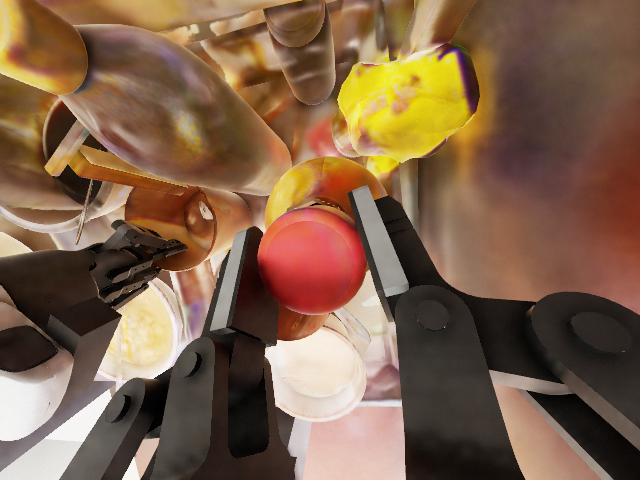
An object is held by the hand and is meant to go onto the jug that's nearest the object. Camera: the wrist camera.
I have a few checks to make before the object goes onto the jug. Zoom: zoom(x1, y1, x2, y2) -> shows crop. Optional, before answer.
zoom(250, 170, 400, 320)
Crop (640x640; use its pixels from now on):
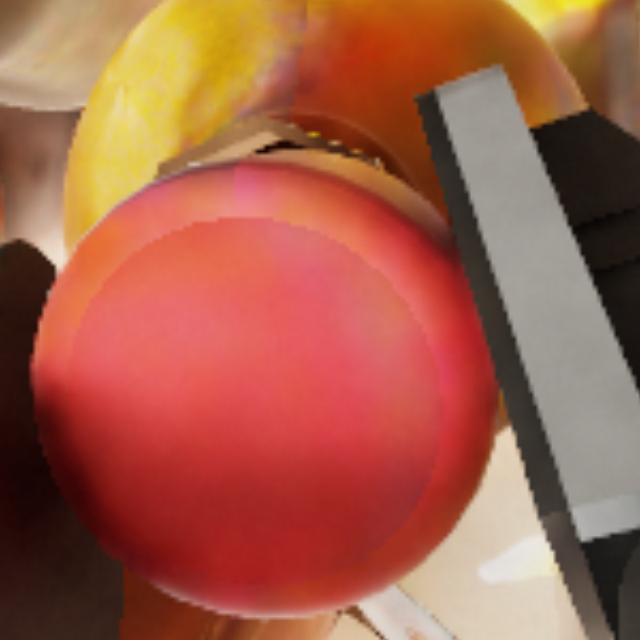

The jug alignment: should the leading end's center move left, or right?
Left

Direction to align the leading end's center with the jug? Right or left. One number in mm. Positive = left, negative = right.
3.7

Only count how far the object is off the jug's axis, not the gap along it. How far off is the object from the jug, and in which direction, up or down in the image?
6.1 mm down

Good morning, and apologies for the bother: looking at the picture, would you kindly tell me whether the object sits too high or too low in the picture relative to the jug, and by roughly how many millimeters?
Too low, by 6.1 mm

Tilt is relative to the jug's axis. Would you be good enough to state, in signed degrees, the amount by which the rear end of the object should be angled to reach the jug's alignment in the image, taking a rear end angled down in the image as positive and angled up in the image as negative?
-3°

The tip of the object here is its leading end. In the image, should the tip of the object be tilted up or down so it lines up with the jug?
down
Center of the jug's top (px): [268, 269]
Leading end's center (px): [299, 337]
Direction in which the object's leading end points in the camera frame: [0.16, -0.19, 0.97]

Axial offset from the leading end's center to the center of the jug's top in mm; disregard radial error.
Hard to tell when looking along the axis: about 0 to 11 mm. A look from the side would settle it.
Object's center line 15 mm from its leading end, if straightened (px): [276, 373]
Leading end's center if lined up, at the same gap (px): [261, 274]
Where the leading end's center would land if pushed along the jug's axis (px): [304, 329]
